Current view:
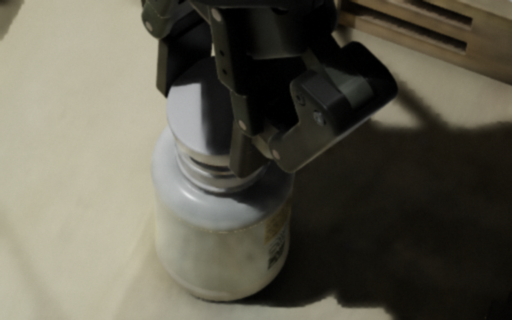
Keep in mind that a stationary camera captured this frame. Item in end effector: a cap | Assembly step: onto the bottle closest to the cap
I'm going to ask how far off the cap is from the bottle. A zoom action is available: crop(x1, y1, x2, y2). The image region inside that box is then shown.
crop(150, 40, 330, 220)
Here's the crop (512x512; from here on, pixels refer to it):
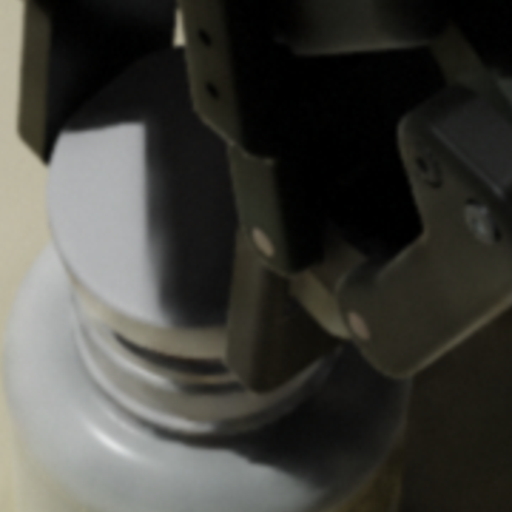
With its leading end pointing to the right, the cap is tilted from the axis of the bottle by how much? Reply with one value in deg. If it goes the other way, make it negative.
9
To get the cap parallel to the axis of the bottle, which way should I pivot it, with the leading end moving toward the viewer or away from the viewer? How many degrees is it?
8° toward
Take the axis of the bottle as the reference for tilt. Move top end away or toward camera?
away
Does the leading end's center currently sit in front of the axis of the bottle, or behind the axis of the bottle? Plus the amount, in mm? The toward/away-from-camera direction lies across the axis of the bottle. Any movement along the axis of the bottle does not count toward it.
0 mm
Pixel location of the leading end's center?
(210, 214)
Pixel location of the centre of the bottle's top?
(208, 258)
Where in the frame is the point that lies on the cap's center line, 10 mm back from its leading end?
(198, 186)
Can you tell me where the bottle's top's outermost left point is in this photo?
(76, 257)
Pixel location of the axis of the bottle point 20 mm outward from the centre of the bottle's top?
(208, 184)
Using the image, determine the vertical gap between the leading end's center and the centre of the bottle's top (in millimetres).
12
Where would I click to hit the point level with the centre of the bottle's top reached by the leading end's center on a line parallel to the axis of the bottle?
(209, 257)
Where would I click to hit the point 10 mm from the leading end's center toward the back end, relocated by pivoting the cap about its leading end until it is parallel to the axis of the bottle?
(210, 176)
